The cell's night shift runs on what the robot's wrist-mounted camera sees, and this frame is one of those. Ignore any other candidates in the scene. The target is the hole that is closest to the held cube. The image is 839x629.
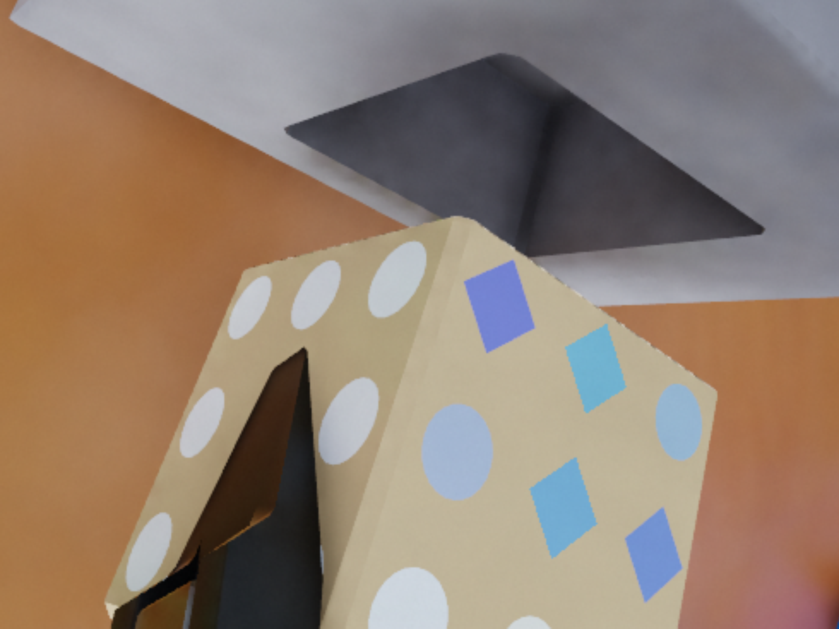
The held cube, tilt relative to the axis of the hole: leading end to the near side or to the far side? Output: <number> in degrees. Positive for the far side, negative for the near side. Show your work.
If it were straight, the held cube would be seen about 77° from end-on
It's seen about 70° from end-on
Its back end leans 77 - 70 = 7° to the near side, so its leading end points to the far side
=> +7
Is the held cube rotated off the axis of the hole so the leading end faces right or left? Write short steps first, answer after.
Leading end at [474, 321]
30 mm back along its center line: [414, 520]
If it were straight, that would be at [421, 524]
The difference has a component of 7.7 px left
At about 7.25 px/mm, that's 7.7 / 7.25 = 1.1 mm
Its back end leans asin(1.1 / 30) = 2° that way, so its leading end points right
=> Right
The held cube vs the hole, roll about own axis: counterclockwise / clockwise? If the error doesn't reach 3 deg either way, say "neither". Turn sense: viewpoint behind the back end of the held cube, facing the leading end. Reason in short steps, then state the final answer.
Across its leading end, its midline runs from [339, 237] to [586, 391]
Matched to the hole, that would run from [339, 237] to [586, 391]
So it's rolled about 0°
=> neither
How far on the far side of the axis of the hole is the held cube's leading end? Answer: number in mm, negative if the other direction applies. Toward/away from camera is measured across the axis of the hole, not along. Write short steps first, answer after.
Leading end at [474, 321], hole at [514, 179]
Gap along the axis ≈ 21.1 mm
Pushed straight in, it lands at [507, 193]
Its miss has a component of 16.0 px to the far side
Scale that way ≈ 2.39 px/mm
Offset = 16.0 / 2.39 = 6.7 mm
=> +6.7
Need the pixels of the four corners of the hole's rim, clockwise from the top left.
[277, 129], [509, 48], [772, 233], [517, 258]
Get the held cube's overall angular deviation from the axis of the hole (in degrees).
7
